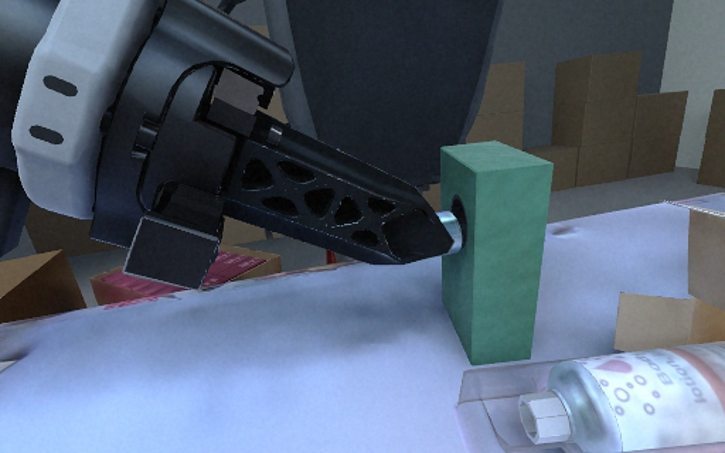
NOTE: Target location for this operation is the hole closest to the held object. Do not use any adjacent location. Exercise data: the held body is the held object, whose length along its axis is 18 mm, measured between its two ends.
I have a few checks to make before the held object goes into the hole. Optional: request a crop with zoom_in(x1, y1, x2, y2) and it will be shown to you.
zoom_in(380, 180, 530, 330)
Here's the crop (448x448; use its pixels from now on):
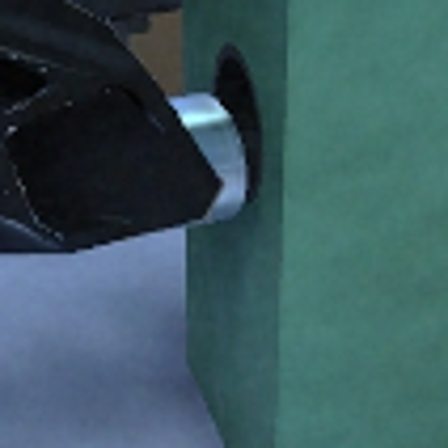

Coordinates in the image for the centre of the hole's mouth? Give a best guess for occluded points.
(236, 123)

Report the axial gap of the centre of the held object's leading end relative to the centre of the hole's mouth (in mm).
4.2

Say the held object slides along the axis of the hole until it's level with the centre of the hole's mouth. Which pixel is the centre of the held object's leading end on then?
(244, 152)

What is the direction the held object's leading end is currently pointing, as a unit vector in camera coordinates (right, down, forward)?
[0.95, -0.19, 0.25]

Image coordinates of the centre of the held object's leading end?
(212, 155)

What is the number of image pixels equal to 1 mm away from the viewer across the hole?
2.1

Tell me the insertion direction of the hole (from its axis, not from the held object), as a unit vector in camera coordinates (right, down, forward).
[0.99, -0.12, 0.01]

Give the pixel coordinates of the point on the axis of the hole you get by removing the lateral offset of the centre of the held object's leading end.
(205, 127)

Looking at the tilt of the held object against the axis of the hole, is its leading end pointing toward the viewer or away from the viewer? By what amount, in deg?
14° away

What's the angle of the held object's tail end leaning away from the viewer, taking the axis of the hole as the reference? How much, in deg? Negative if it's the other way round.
-14

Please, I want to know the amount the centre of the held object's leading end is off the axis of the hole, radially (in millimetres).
4.5

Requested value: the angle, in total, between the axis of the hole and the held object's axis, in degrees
14
